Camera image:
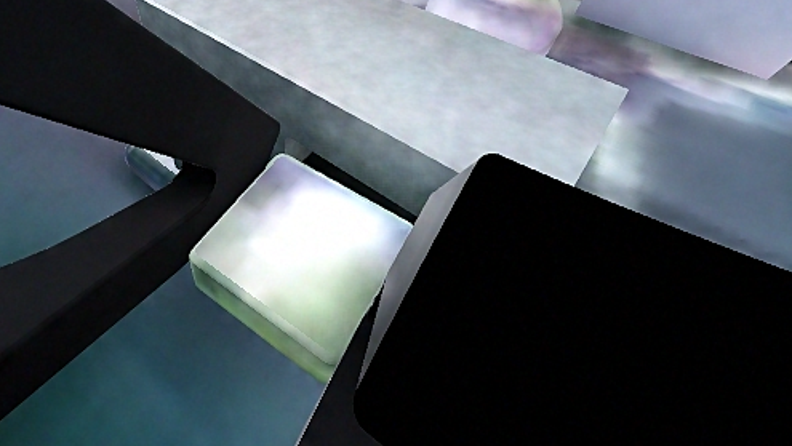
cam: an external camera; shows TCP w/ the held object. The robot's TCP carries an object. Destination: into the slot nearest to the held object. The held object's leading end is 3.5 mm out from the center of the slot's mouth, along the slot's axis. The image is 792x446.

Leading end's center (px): [342, 201]
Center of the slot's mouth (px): [349, 201]
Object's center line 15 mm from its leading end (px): [289, 271]
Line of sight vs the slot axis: 58°
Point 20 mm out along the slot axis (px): [273, 285]
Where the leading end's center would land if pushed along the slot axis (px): [355, 187]
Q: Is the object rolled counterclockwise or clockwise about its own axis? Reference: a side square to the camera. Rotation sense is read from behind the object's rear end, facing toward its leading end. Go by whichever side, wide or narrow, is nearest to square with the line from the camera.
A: Counterclockwise
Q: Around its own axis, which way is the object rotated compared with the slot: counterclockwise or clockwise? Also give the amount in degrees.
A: 1° clockwise
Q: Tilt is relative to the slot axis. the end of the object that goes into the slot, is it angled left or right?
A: left
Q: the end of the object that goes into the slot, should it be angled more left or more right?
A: right
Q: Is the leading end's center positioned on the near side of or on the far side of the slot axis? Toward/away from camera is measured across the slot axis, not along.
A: Near side
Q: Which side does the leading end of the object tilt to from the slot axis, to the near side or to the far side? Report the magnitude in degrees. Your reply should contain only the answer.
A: 2° to the far side
